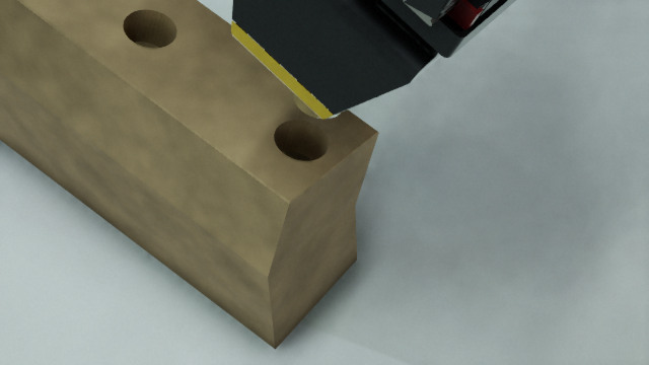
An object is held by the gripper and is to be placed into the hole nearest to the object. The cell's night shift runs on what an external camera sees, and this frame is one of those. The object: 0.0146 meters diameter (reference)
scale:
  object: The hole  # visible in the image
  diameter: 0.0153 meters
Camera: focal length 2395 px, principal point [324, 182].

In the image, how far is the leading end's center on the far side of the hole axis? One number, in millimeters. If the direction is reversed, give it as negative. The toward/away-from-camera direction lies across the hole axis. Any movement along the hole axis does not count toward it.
8
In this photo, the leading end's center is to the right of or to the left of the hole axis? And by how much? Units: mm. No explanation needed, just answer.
2 mm right
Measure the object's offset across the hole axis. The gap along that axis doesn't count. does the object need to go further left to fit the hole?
yes
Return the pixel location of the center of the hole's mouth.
[301, 140]
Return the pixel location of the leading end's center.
[318, 100]
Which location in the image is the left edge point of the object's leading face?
[293, 93]
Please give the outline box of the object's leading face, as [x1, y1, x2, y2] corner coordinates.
[293, 82, 344, 120]
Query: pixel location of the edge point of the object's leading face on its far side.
[324, 83]
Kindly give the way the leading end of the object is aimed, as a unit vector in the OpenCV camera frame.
[-0.21, 0.67, 0.71]
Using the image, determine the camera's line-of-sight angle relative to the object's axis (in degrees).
46
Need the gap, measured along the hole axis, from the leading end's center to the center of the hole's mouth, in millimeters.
9
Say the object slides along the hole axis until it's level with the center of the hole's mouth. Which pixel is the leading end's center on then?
[312, 123]
